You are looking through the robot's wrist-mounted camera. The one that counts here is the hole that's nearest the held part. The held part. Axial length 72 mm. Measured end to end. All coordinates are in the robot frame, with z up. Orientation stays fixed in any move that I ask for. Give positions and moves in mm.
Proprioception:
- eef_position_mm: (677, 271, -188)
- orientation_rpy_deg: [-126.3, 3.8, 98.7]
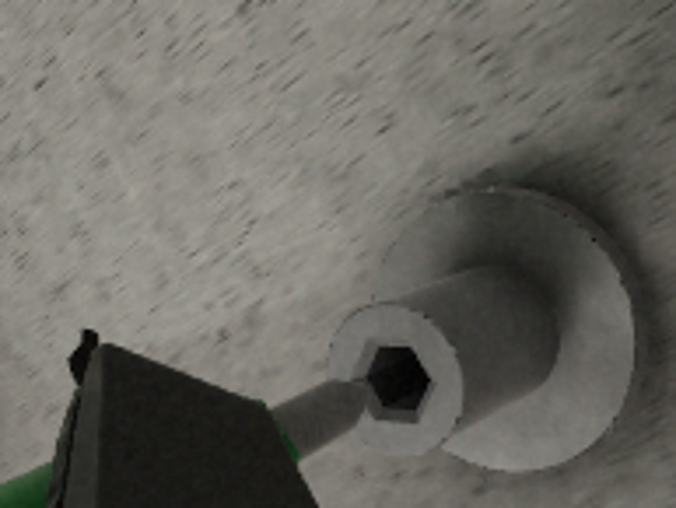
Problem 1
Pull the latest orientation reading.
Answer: [-126.3, 3.8, 98.7]
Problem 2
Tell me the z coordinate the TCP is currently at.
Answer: -188
